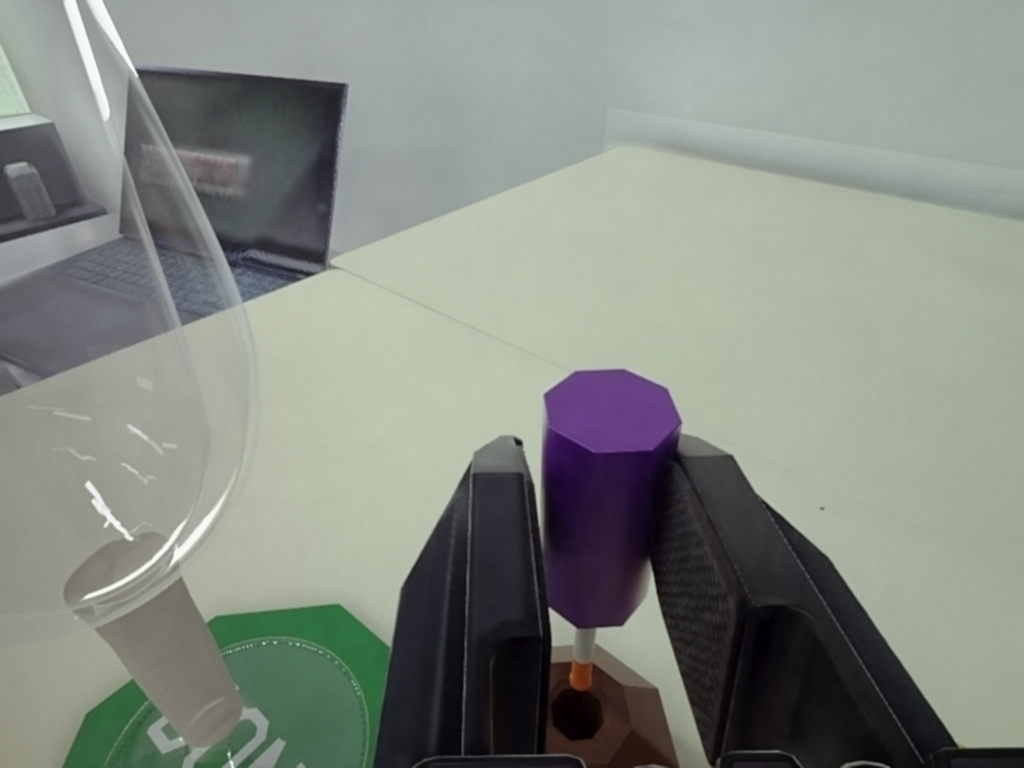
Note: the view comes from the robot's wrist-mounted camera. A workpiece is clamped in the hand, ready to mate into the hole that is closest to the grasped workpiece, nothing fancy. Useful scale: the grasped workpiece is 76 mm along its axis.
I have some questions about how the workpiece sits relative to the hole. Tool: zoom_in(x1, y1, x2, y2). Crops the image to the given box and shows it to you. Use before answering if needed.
zoom_in(500, 558, 710, 768)
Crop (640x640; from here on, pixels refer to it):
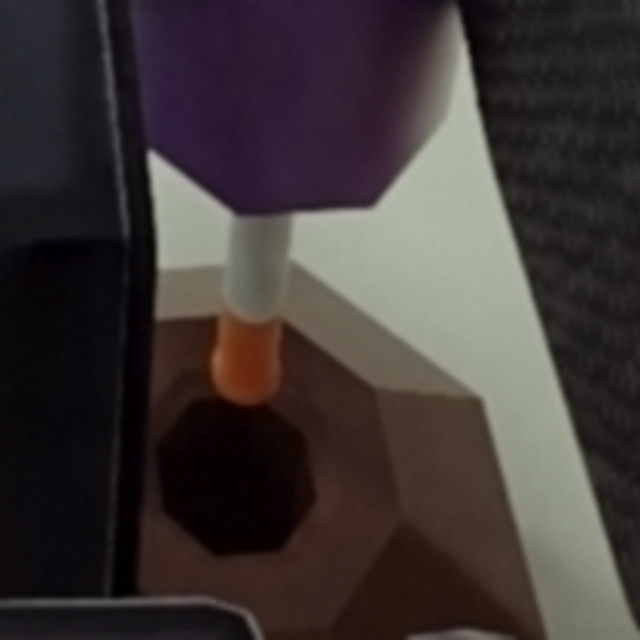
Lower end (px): [243, 385]
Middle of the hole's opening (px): [236, 462]
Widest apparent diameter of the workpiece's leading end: 64 px
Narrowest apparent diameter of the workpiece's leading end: 58 px
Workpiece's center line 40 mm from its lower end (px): [283, 31]
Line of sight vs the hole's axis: 26°
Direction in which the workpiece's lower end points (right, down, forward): [0.01, 0.80, 0.60]
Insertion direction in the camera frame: [0.01, 0.81, 0.59]
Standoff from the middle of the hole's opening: 7 mm
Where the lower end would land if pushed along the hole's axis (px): [238, 435]
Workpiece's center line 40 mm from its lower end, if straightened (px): [284, 22]
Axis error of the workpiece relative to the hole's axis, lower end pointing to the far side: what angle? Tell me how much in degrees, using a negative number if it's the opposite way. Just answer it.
1
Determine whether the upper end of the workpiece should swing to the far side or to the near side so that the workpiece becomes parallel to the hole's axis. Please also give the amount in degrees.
Far side, 1°
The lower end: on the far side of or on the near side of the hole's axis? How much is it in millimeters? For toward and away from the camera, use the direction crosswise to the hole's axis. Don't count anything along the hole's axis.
Far side, 2 mm
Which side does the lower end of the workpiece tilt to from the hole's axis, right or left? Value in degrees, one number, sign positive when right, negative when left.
0
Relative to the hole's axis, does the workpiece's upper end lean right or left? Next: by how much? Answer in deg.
0°
